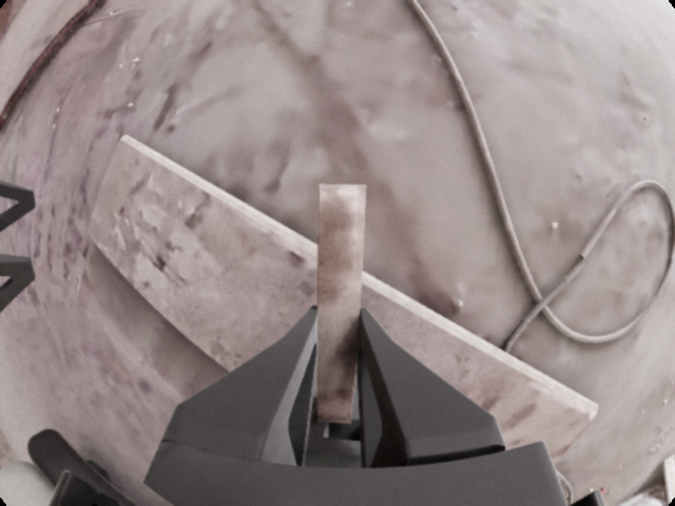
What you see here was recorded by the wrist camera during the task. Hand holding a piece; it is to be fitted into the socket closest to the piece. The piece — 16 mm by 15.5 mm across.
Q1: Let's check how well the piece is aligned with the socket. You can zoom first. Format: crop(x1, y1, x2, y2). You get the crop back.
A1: crop(260, 290, 420, 450)
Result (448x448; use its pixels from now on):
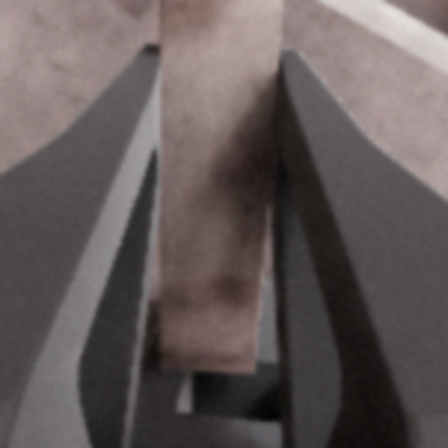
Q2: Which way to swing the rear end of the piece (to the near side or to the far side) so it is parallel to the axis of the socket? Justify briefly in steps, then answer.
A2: If it were straight, the piece would be seen about 54° from end-on
It's seen about 45° from end-on
Its rear end leans 54 - 45 = 9° to the near side, so its leading end points to the far side
Answer: far side
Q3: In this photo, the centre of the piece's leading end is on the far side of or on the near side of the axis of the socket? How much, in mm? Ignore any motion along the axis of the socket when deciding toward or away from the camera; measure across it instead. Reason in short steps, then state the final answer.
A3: Leading end at (209, 342), socket at (235, 387)
Gap along the axis ≈ 2.3 mm
Pushed straight in, it lands at (209, 352)
Its miss has a component of 33.5 px to the far side
Scale that way ≈ 3.34 px/mm
Offset = 33.5 / 3.34 = 10.0 mm
Answer: far side, 10.0 mm
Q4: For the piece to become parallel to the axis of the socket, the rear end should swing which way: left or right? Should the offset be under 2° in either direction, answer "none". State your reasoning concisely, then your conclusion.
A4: Leading end at (209, 342)
50 mm back along its center line: (219, 101)
If it were straight, that would be at (221, 81)
The difference has a component of 0.3 px left
At about 6.63 px/mm, that's 0.3 / 6.63 = 0.0 mm
Its rear end leans asin(0.0 / 50) = 0° that way
Answer: none
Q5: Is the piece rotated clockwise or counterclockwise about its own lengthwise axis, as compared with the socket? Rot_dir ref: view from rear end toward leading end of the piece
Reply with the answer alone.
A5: counterclockwise
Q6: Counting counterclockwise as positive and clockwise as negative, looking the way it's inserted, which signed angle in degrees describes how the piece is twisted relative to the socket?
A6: 6°
